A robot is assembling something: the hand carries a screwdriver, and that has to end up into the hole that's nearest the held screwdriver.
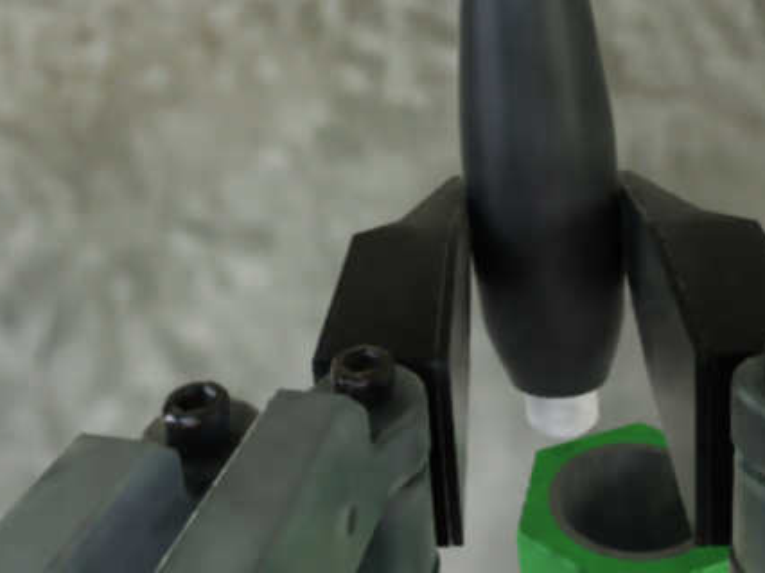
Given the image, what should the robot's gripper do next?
Tilt the screwdriver's rear end 3.4° closer to the camera, pivoting on its leading end. Move the screwdriver 9 mm right and 2 mm farther from the camera. Then push it straight in.
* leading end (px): [563, 419]
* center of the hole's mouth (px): [633, 496]
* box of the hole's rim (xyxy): [558, 449, 710, 552]
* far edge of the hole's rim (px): [627, 448]
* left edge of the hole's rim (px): [558, 498]
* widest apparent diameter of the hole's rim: 152 px
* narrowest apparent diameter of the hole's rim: 102 px
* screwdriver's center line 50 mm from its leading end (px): [531, 87]
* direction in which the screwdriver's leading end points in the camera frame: [0.11, 0.98, 0.15]
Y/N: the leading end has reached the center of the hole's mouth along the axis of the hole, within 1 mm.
no
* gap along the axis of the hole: 15 mm
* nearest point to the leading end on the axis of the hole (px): [626, 410]
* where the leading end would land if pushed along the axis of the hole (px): [571, 505]
